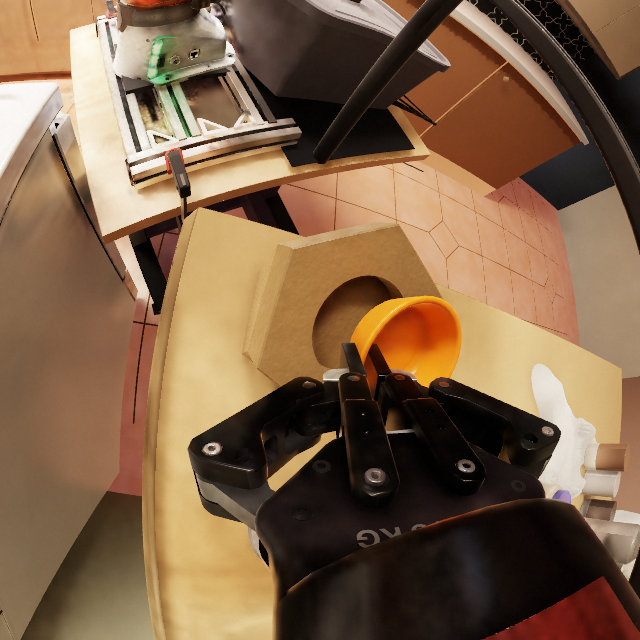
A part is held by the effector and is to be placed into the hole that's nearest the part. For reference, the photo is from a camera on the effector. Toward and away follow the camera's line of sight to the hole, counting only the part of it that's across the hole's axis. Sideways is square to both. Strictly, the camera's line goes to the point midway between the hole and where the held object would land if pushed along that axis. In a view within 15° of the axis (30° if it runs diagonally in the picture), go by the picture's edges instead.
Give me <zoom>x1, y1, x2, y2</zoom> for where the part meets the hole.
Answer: <zoom>270, 230, 450, 410</zoom>
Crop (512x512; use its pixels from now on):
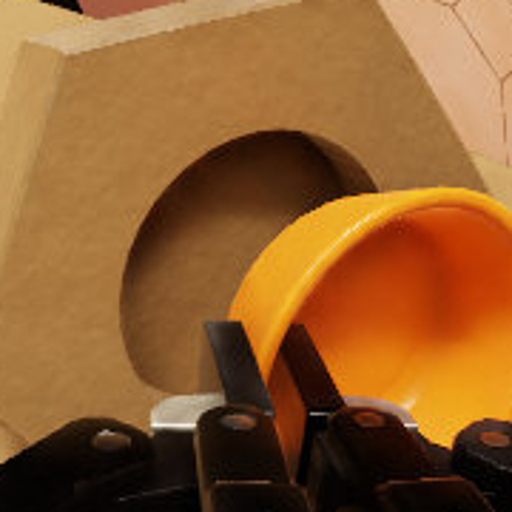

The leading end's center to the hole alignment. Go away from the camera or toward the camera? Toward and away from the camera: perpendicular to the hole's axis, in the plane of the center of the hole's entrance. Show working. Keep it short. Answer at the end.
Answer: Leading end at (337, 326), hole at (266, 285)
Gap along the axis ≈ 18.1 mm
Pushed straight in, it lands at (294, 298)
Its miss has a component of 30.4 px away from the camera
Scale that way ≈ 3.33 px/mm
Offset = 30.4 / 3.33 = 9.1 mm
Answer: Toward

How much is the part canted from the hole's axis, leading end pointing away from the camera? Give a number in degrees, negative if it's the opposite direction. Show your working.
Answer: If it were straight, the part would be seen about 43° from end-on
It's seen about 43° from end-on
Its rear end leans 43 - 43 = 0°
Answer: 0

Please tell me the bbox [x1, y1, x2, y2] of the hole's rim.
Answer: [120, 130, 390, 426]

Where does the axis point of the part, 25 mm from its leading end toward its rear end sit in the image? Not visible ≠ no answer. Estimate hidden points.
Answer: (407, 372)

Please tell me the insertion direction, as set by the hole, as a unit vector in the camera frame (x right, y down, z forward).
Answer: [-0.40, -0.30, 0.87]

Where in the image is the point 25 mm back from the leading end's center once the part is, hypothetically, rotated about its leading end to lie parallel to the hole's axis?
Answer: (407, 370)

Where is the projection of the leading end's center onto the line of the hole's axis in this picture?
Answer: (309, 312)
